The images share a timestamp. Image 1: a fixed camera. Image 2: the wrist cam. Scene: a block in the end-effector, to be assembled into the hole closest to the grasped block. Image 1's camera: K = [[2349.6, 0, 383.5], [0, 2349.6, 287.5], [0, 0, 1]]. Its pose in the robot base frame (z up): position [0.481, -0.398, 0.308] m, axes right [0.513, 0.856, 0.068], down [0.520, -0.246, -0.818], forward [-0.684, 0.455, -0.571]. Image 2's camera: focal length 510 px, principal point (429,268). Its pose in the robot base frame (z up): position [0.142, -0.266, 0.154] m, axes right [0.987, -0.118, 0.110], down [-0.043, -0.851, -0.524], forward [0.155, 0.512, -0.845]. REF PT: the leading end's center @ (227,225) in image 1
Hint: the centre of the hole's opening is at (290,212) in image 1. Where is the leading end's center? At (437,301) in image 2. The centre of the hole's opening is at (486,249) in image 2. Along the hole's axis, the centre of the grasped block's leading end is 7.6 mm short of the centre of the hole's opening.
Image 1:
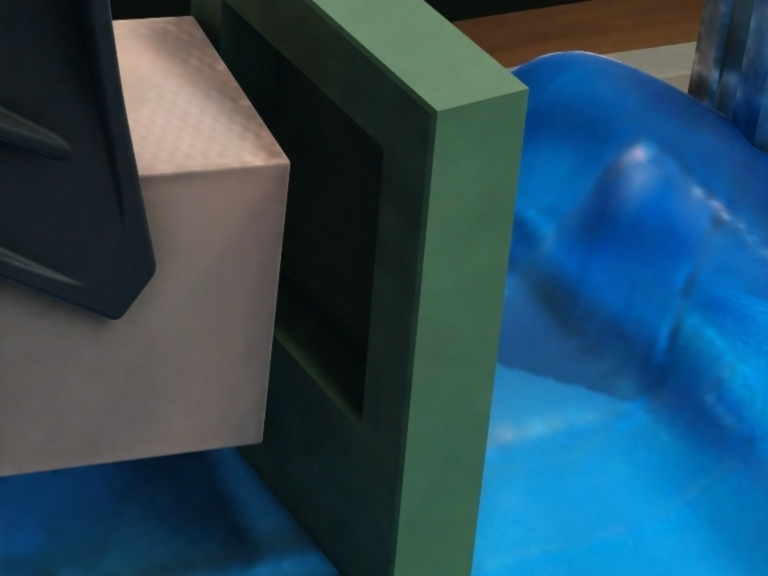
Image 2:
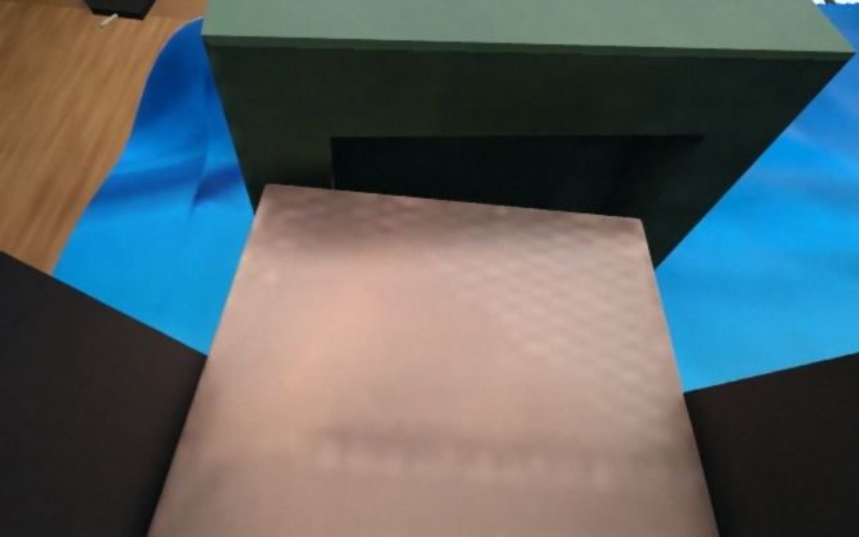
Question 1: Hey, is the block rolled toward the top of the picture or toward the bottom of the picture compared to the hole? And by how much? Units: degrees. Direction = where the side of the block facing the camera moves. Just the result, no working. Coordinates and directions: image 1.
1 deg up
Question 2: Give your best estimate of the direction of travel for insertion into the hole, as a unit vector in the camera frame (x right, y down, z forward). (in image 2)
[-0.12, -0.85, 0.51]
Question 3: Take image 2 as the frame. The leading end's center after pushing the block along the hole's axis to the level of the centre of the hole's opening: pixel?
(432,269)
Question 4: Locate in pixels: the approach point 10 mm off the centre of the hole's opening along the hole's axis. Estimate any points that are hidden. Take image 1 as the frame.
(242,225)
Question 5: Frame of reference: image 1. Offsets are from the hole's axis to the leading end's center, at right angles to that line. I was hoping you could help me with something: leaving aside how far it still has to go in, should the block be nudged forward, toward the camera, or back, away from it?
forward
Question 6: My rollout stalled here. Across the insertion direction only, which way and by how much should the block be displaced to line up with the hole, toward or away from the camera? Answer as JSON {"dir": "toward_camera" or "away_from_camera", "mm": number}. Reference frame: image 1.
{"dir": "toward_camera", "mm": 12}
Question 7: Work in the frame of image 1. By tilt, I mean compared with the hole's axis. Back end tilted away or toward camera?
away
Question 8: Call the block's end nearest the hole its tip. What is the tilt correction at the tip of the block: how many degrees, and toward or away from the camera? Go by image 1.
6° away from the camera
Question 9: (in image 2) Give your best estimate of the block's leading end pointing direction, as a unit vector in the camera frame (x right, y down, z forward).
[0.06, -0.81, 0.58]
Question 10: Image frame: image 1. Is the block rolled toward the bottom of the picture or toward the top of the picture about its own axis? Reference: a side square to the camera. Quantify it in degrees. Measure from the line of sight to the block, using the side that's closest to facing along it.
32 deg down
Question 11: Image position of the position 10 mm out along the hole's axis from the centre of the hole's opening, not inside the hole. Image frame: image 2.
(495,293)
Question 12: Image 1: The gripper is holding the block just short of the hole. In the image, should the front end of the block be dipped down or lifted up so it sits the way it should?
up
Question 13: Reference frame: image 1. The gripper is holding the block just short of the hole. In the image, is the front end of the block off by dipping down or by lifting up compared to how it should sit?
down
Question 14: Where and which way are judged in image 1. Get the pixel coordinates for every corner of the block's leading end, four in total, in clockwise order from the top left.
(193,13), (291,161), (262,444), (173,279)
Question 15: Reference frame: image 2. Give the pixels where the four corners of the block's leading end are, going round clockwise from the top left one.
(264,180), (642,217), (540,374), (308,354)
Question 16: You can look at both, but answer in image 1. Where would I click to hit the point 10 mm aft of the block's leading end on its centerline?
(176,230)
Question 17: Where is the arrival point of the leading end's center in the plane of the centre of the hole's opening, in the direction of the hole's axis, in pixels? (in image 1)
(263,216)
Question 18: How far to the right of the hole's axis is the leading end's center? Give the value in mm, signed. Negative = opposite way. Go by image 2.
-11
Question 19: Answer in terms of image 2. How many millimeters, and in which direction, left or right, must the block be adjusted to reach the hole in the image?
11 mm, right
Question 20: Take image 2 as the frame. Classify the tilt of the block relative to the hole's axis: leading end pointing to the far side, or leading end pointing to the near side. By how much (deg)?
6 deg to the far side
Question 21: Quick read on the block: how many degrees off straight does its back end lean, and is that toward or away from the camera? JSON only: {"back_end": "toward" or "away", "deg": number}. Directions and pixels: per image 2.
{"back_end": "toward", "deg": 6}
